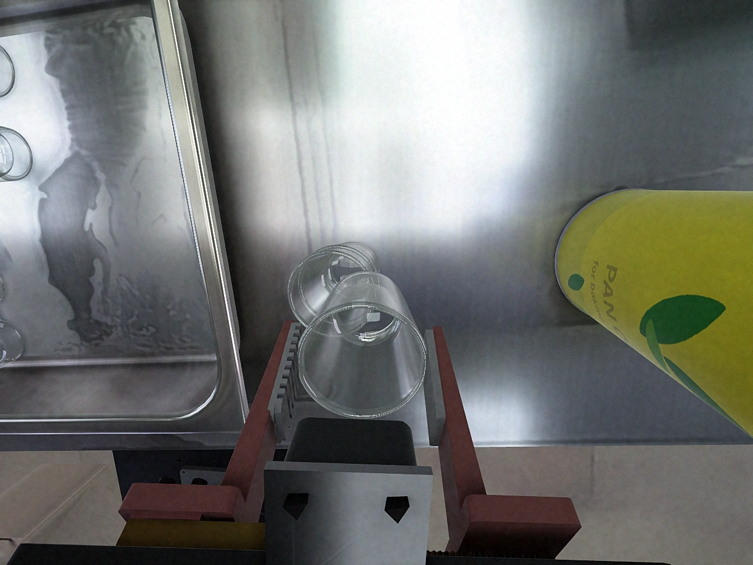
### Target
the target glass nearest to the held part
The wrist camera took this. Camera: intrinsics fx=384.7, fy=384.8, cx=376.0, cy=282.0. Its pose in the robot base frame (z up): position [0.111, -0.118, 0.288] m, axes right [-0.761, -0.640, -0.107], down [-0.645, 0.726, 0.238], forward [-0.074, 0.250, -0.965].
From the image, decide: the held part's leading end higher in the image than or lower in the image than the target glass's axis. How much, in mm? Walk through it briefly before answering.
Leading end at [366, 305], target glass at [331, 295]
Gap along the axis ≈ 11.2 mm
Pushed straight in, it lands at [369, 299]
Its miss has a component of 2.9 px down in the image
Scale that way ≈ 1.69 px/mm
Offset = 2.9 / 1.69 = 1.7 mm
Answer: Lower, 1.7 mm
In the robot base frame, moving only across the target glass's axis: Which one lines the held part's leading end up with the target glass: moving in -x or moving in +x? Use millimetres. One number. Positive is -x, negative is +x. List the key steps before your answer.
Move right ≈ -22.0 mm, along [-0.77, -0.64, 0.00]
Move down in the image ≈ -1.7 mm, along [-0.64, 0.77, 0.00]
x: -22.0 × -0.77 + -1.7 × -0.64 = 18.0 mm
Answer: -18.0
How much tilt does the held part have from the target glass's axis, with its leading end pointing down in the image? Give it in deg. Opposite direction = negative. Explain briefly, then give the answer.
Leading end at [366, 305]
50 mm back along its center line: [362, 352]
If it were straight, that would be at [350, 341]
The difference has a component of 11.4 px down in the image
At about 2.25 px/mm, that's 11.4 / 2.25 = 5.1 mm
Its back end leans asin(5.1 / 50) = 6° that way, so its leading end points up in the image
Answer: -6
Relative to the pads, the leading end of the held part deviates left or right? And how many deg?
Right, 1 degree
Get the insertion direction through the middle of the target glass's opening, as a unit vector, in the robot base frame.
[0.00, 0.00, -1.00]
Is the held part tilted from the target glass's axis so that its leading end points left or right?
Left
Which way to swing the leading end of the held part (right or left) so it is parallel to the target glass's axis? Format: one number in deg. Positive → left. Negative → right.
-6
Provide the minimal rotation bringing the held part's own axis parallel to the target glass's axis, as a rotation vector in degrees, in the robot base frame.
[1, 8, 0]
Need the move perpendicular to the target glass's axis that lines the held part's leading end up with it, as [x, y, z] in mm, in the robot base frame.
[17.9, 12.9, 0.0]
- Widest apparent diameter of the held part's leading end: 74 px
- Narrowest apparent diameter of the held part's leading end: 68 px
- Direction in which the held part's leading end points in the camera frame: [0.01, -0.34, 0.94]
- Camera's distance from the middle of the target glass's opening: 22.2 cm
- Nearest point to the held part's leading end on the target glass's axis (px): [326, 301]
